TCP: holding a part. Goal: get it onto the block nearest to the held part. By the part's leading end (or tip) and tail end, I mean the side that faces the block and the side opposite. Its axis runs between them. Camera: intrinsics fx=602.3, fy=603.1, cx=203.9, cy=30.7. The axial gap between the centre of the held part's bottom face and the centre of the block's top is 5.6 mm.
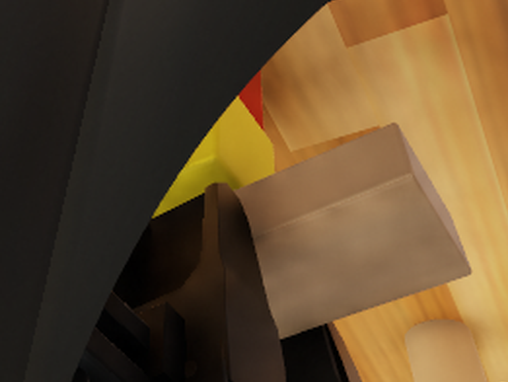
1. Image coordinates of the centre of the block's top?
(191, 219)
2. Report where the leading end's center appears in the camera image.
(228, 247)
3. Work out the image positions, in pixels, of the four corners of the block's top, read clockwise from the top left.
(97, 202), (214, 156), (281, 236), (171, 272)
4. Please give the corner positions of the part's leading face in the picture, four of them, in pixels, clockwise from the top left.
(27, 276), (395, 118), (451, 215), (103, 344)
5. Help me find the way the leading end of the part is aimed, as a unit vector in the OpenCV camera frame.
[0.03, -0.50, 0.86]
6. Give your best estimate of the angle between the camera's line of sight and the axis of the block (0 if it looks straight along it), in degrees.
53°
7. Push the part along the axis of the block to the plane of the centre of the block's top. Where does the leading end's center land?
(228, 226)
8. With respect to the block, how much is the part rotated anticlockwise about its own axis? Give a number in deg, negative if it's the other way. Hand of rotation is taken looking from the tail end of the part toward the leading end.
1
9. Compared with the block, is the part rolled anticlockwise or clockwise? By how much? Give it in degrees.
anticlockwise, 1°
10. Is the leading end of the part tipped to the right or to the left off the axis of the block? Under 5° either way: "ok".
ok
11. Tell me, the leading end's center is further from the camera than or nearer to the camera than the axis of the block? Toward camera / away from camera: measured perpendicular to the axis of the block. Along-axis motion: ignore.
further
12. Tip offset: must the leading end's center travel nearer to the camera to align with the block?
yes
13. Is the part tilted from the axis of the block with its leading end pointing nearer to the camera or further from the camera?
further
